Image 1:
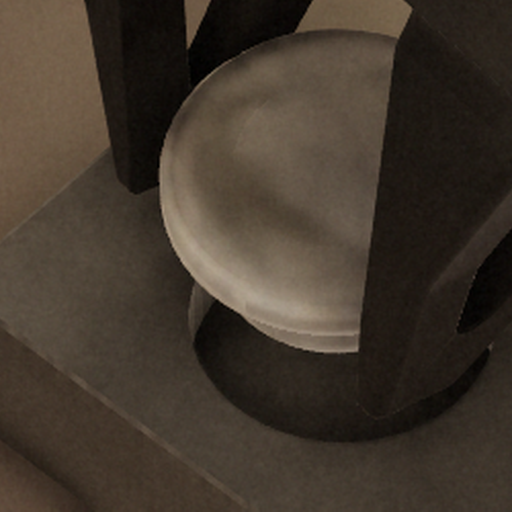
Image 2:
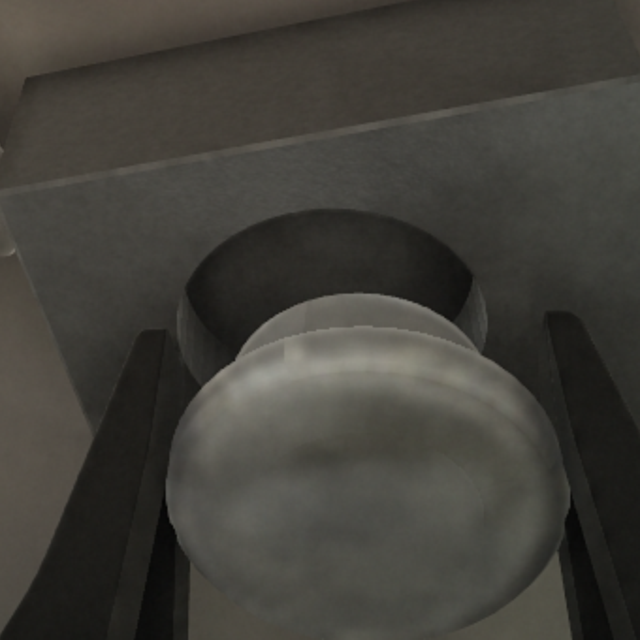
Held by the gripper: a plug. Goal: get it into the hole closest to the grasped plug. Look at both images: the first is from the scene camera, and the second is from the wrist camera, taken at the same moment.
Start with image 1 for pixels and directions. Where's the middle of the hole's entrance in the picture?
(342, 315)
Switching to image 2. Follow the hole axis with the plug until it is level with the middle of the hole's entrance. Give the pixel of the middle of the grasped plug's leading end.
(353, 339)
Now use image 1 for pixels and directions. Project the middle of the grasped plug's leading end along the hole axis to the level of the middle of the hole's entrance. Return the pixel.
(337, 294)
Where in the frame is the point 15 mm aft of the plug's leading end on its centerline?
(335, 177)
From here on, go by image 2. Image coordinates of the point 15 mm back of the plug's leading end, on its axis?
(363, 495)
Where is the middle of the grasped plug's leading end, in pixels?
(358, 397)
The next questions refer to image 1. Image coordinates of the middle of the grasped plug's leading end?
(338, 247)
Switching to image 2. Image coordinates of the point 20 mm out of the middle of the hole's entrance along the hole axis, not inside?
(337, 458)
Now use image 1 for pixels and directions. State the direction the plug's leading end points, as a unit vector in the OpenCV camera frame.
[-0.02, 0.59, 0.81]
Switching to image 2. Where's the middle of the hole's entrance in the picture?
(329, 331)
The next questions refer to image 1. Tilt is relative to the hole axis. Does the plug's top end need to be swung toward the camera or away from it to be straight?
The top end needs to be swung away from the camera.
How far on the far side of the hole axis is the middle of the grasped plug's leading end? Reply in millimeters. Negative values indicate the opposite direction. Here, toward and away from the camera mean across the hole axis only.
3
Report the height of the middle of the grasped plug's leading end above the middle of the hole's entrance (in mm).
10 mm
